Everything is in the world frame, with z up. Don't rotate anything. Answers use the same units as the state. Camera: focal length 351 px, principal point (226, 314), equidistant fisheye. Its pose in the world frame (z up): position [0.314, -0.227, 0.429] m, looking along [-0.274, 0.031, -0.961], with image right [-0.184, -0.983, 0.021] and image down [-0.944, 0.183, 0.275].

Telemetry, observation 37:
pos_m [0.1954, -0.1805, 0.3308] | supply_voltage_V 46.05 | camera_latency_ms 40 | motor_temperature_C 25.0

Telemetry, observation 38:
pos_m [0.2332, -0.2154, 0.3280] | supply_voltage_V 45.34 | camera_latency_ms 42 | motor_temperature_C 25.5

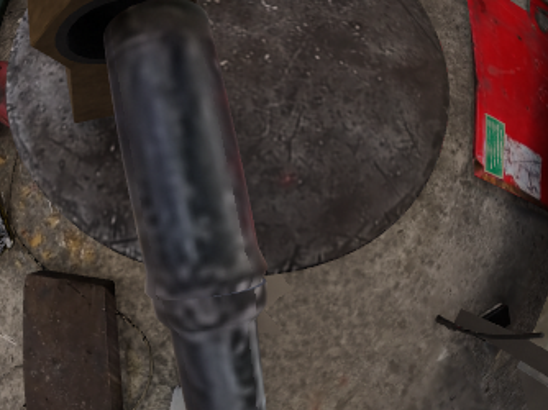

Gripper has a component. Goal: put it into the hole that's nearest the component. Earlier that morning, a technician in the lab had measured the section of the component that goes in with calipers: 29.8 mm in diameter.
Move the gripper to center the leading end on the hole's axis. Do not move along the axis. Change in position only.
[-0.0003, 0.0090, 0.0026]
